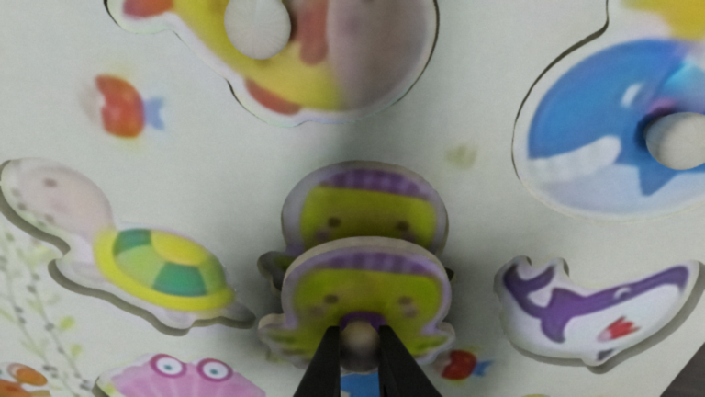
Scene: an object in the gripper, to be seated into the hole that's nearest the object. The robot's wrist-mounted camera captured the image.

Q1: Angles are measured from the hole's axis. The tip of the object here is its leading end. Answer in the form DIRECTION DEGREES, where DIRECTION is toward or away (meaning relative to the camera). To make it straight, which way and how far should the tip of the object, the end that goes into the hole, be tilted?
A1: away 7
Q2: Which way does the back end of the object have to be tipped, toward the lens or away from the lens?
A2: Toward the lens
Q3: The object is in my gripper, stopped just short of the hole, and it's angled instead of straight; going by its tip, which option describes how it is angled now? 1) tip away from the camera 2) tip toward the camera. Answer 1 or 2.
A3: 2
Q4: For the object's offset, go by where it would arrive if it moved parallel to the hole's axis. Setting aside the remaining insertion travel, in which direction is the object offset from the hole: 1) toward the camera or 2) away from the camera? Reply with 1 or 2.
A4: 2
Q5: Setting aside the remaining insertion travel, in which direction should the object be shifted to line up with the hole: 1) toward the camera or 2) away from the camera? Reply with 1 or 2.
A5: 1
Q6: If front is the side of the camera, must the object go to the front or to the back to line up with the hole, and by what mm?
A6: To the front, 14 mm.
